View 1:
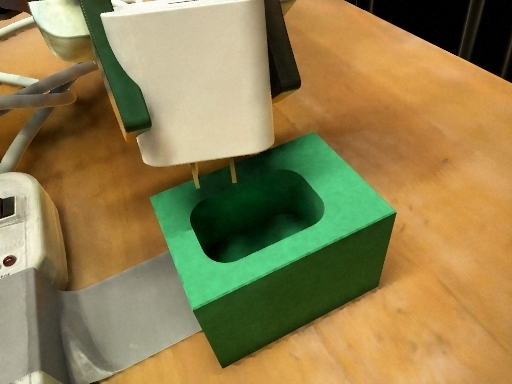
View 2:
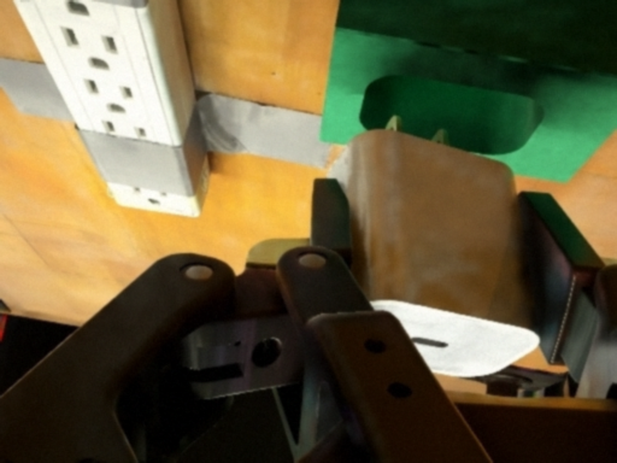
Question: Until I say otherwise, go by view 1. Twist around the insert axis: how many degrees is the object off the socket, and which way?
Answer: 17°, clockwise
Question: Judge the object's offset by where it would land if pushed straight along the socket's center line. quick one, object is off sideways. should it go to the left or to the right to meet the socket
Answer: to the right
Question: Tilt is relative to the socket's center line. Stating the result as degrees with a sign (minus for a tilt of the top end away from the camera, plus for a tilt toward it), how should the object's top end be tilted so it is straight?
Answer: +13°
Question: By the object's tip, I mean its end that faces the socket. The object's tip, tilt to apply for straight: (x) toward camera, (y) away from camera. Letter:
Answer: y
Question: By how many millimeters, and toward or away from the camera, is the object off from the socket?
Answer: 7.6 mm away from the camera.
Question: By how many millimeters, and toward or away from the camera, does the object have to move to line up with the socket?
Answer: 7.6 mm toward the camera.
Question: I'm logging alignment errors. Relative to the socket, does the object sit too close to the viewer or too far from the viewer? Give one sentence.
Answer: It sits too far from the viewer.
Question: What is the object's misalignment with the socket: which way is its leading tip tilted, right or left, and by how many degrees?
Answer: Left, 3 degrees
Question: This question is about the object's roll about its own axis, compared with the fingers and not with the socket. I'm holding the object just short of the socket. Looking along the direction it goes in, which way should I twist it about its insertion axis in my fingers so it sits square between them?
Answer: Counterclockwise
